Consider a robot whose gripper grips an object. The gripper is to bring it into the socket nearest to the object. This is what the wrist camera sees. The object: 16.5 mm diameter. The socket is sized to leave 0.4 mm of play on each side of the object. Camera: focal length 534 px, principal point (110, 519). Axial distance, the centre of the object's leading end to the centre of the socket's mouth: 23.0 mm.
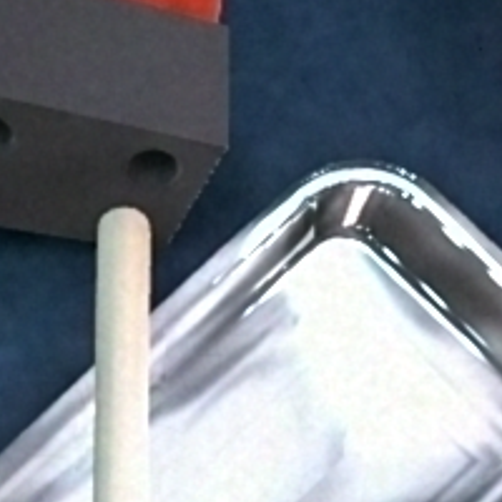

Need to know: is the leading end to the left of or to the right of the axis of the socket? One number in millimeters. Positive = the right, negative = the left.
-8.9
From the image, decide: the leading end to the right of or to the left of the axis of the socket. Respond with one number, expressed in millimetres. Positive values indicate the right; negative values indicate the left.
-8.9
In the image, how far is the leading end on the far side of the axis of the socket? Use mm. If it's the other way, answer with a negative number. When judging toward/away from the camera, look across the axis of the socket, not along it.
-7.8
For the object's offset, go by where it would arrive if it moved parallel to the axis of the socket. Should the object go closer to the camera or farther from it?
Farther
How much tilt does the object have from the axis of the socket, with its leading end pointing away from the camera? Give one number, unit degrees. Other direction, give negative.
1
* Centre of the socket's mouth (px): (151, 169)
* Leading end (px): (123, 219)
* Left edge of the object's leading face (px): (100, 219)
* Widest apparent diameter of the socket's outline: 52 px
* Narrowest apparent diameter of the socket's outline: 37 px
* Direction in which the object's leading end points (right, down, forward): [0.02, -0.99, 0.10]
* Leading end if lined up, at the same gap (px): (150, 234)
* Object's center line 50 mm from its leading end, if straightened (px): (121, 371)
